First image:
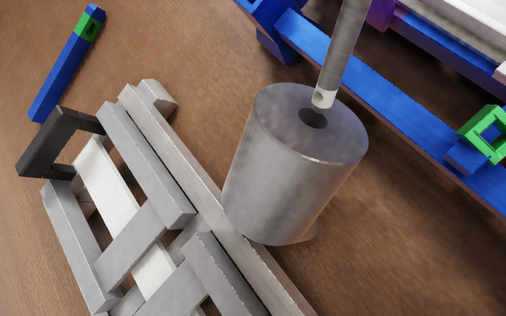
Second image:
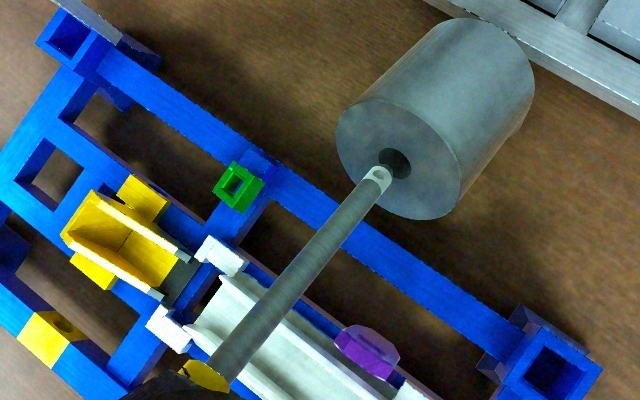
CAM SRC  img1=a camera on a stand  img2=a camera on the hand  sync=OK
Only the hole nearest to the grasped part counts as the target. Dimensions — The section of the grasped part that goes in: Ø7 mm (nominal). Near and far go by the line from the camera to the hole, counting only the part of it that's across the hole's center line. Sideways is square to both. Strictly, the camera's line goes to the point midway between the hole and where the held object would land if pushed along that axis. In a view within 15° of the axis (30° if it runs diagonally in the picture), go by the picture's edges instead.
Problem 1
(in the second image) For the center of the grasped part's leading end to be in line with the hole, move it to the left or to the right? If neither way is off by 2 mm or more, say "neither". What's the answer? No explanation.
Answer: neither
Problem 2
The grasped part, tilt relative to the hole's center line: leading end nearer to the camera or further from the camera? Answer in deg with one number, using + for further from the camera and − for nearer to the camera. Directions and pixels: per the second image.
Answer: 9.4
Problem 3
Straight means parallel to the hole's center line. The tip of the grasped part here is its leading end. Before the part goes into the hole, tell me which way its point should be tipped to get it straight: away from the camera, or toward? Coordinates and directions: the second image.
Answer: Toward
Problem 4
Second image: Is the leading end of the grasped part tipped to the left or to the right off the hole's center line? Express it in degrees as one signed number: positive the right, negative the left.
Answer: -1.9
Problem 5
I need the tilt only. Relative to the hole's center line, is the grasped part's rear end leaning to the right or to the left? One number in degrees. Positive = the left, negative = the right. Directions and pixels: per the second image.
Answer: -1.9
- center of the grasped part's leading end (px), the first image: [318, 110]
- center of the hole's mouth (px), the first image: [313, 118]
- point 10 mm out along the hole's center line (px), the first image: [325, 95]
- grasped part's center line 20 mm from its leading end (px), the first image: [337, 57]
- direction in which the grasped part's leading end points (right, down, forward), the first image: [-0.12, 0.67, 0.73]
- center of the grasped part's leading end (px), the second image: [385, 170]
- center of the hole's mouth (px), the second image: [394, 163]
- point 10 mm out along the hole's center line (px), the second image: [376, 183]
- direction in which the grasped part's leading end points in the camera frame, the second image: [0.49, -0.54, 0.68]
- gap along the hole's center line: 4 mm
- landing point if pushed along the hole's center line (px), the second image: [392, 162]
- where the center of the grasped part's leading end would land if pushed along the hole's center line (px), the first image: [314, 119]
